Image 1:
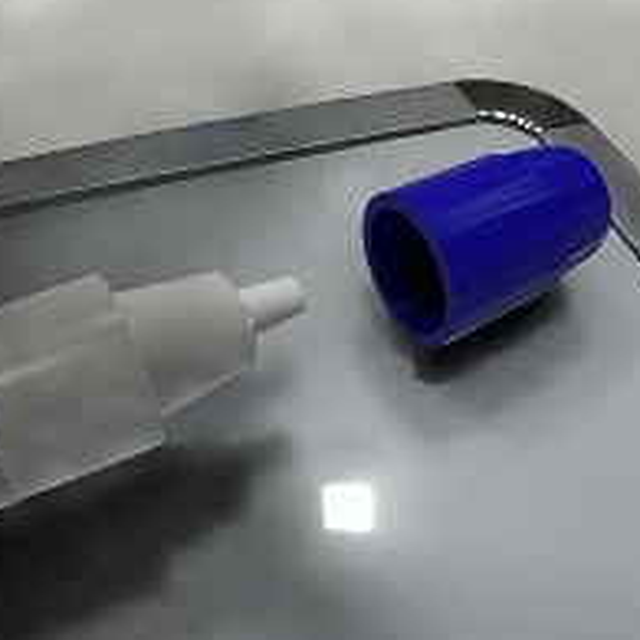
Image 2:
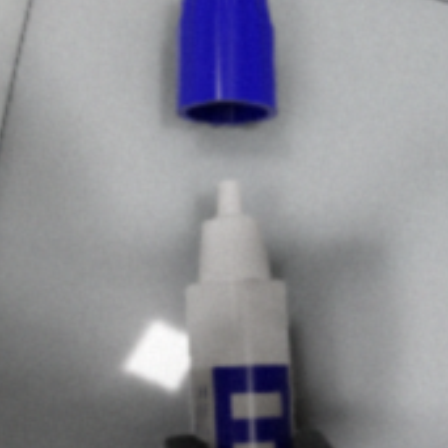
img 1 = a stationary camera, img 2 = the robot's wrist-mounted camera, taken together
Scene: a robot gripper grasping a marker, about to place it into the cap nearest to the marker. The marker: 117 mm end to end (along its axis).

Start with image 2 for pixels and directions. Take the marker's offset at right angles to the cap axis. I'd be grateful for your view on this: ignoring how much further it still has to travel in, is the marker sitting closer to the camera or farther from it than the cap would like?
closer
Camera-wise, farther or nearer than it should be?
Nearer
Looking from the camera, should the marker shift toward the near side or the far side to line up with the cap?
Far side
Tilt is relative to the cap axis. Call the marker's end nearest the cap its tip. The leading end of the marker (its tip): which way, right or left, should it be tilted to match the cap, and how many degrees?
Right, 3°
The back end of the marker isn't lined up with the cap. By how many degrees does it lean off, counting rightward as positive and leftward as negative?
+3°
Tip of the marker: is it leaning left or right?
Left.
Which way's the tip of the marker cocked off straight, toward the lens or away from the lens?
Away
